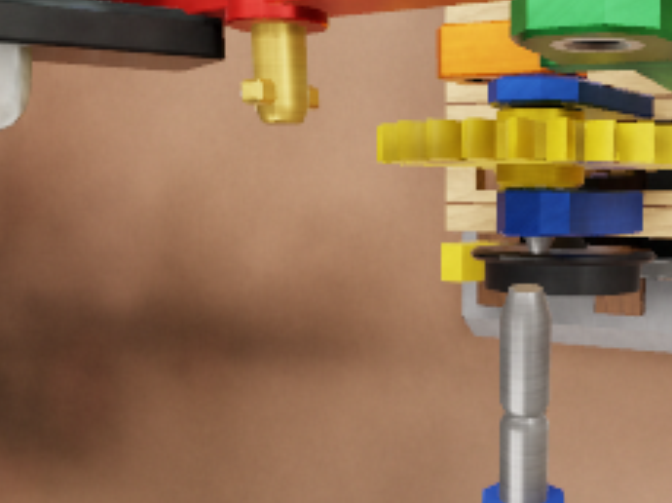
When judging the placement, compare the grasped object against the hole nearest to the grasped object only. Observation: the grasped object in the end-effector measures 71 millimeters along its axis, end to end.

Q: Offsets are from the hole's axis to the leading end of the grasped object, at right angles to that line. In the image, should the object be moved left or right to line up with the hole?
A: Right
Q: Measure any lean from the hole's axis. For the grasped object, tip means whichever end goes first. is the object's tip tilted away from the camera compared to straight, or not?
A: no
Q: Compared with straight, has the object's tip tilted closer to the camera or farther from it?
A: Closer to the camera.
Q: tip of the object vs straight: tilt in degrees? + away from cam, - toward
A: -10.9°
